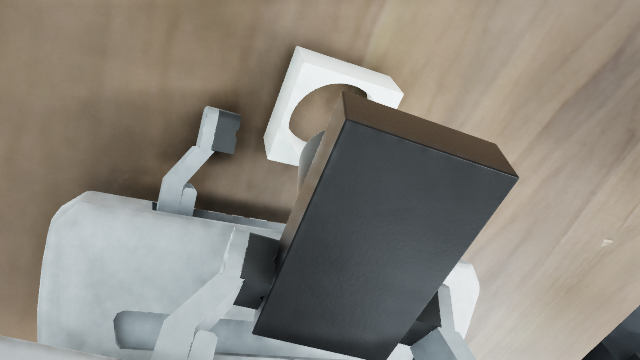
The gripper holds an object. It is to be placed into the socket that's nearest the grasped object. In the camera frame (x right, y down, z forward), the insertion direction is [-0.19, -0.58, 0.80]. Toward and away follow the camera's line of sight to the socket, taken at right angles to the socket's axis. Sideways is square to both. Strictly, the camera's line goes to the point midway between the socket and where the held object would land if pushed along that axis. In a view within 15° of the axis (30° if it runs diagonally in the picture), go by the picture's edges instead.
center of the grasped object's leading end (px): (342, 165)
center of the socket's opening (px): (334, 127)
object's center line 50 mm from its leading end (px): (350, 248)
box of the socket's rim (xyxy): [288, 83, 379, 166]
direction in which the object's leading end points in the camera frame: [-0.01, -0.55, 0.83]
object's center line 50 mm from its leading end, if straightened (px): (378, 250)
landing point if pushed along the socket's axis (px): (331, 138)
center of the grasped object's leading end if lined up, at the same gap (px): (346, 153)

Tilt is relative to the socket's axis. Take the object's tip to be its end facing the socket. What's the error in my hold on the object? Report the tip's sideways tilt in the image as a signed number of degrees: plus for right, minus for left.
9°

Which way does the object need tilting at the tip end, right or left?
Left

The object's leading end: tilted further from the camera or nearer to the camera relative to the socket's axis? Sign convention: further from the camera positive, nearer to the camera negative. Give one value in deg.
6

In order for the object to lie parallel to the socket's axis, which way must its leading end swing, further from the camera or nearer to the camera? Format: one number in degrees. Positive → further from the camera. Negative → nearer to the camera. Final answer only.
-6

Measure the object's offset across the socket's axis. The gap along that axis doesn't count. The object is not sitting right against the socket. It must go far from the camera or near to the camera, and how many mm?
Near to the camera, by 5 mm.
